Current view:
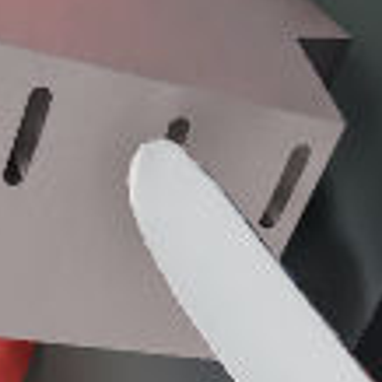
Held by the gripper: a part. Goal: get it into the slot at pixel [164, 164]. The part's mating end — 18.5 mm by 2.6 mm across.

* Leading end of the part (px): (138, 159)
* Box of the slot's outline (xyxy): [139, 117, 189, 208]
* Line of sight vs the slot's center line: 38°
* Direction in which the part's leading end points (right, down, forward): [-0.55, -0.67, 0.51]
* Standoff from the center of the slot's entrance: 6.8 mm
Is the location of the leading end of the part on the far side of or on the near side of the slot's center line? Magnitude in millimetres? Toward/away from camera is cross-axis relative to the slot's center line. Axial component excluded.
Near side, 8.1 mm
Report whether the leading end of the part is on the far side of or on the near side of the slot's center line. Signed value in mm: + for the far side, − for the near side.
-8.1
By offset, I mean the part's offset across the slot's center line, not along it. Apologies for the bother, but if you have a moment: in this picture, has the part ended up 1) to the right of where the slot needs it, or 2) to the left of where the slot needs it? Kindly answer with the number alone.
2
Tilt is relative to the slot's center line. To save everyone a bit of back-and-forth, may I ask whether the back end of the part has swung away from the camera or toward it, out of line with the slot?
Away
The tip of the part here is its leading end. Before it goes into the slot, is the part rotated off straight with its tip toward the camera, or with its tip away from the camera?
It's rotated with its tip toward the camera.
